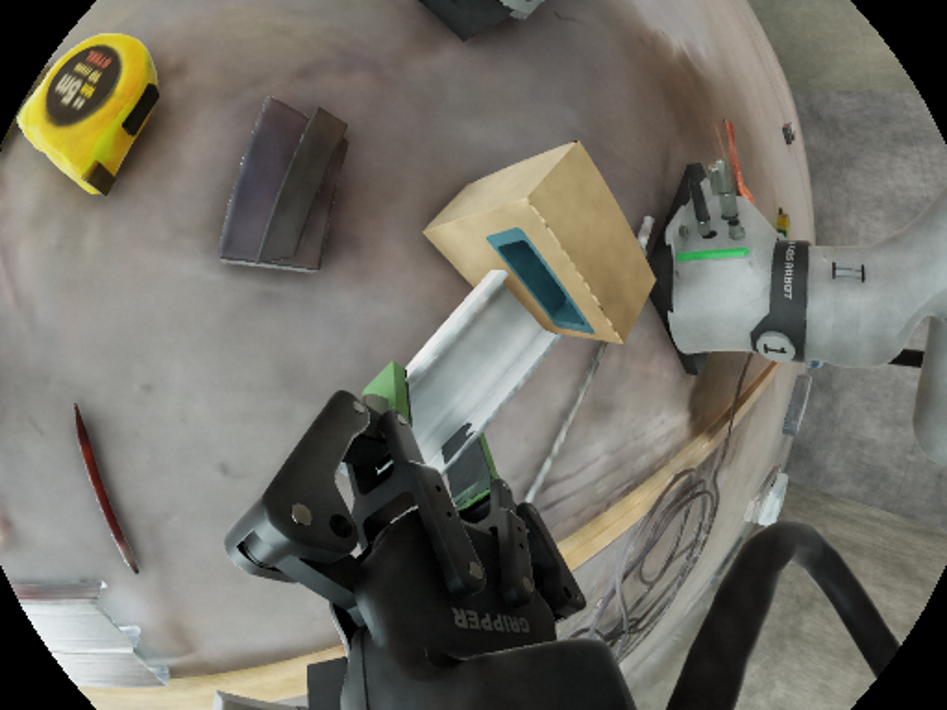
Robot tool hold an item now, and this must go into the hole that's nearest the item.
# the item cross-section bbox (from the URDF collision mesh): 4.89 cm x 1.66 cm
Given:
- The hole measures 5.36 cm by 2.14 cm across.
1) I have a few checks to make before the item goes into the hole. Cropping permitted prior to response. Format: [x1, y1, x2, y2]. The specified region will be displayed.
[280, 190, 680, 590]
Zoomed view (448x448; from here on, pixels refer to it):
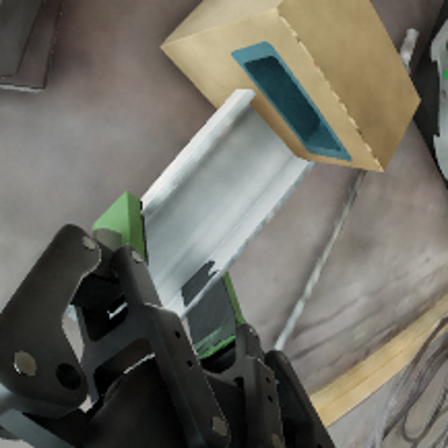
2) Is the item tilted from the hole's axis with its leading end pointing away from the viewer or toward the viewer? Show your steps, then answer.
If it were straight, the item would be seen about 65° from end-on
It's seen about 74° from end-on
Its rear end leans 74 - 65 = 9° away from the viewer, so its leading end points toward the viewer
=> toward
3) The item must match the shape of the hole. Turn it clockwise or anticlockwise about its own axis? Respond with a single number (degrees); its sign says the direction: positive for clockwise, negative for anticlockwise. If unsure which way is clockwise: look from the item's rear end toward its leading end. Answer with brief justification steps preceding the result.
Across its leading end, its midline runs from [242, 88] to [306, 161]
Matched to the hole, that would run from [244, 88] to [304, 161]
So it's rolled about 3° anticlockwise
=> 3
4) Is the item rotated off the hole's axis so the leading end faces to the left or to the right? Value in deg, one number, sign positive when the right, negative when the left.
5
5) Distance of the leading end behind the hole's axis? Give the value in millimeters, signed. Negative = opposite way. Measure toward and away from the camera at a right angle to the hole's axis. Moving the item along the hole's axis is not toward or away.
16.6
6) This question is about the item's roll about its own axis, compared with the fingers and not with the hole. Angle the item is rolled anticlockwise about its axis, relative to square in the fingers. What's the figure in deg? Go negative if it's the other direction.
3
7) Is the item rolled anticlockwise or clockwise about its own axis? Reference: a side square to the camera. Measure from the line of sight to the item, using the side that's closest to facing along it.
clockwise
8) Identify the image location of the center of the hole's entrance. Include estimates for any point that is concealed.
[293, 106]
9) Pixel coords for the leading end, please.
[276, 127]
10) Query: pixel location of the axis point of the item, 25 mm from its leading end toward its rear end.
[240, 169]
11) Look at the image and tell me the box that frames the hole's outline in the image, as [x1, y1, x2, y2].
[240, 55, 342, 151]
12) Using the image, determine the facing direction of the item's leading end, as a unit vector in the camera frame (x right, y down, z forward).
[0.65, -0.76, 0.07]
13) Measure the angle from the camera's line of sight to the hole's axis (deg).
62°
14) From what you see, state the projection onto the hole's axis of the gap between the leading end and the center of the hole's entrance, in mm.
4.5 mm
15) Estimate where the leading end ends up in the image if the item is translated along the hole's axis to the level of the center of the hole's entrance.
[281, 119]
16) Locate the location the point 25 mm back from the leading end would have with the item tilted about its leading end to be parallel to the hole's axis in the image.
[245, 170]
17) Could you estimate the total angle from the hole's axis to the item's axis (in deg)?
10°
